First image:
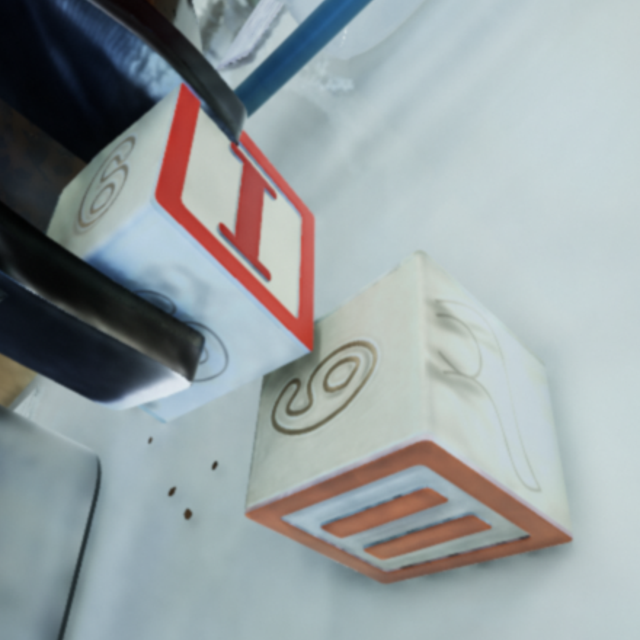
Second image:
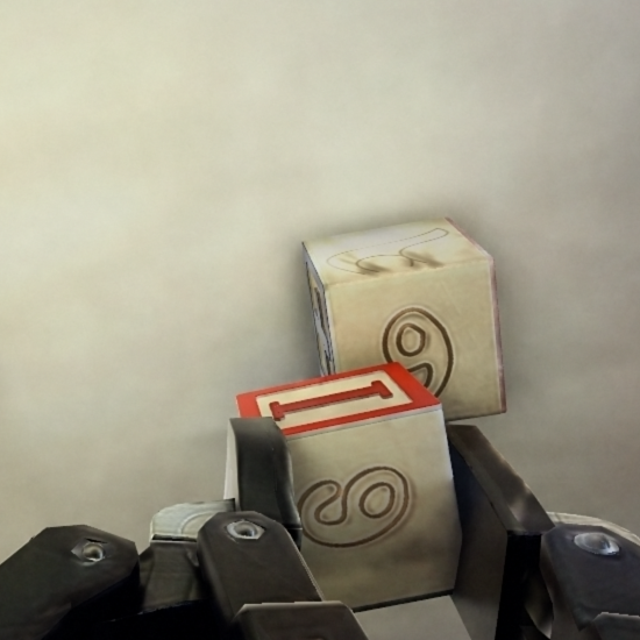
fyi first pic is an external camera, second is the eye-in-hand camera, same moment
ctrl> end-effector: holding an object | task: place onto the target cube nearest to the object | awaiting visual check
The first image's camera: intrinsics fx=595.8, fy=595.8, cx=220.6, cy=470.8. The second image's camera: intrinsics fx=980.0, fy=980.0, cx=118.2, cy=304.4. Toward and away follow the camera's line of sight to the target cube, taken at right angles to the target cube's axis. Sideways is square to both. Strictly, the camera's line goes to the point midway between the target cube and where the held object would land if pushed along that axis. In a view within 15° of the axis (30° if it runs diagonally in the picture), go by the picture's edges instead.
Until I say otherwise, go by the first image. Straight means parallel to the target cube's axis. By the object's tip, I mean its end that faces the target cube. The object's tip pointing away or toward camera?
away
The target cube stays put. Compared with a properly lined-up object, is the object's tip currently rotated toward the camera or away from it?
The tip is rotated 7° away from the camera.
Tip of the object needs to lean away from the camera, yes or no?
No
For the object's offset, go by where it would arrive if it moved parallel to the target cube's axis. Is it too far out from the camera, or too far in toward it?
Too far out from the camera, 24 mm.
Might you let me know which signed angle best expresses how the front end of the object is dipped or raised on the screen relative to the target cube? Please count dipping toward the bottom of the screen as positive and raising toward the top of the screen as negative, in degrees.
+5°
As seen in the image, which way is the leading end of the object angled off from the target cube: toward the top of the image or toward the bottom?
bottom
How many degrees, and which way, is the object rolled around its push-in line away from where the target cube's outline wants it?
2° counterclockwise.
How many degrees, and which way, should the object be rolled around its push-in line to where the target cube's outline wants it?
2° clockwise.
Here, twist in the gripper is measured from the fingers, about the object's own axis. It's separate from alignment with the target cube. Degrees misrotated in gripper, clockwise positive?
-13°
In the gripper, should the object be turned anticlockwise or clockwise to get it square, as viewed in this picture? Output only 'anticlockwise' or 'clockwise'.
clockwise
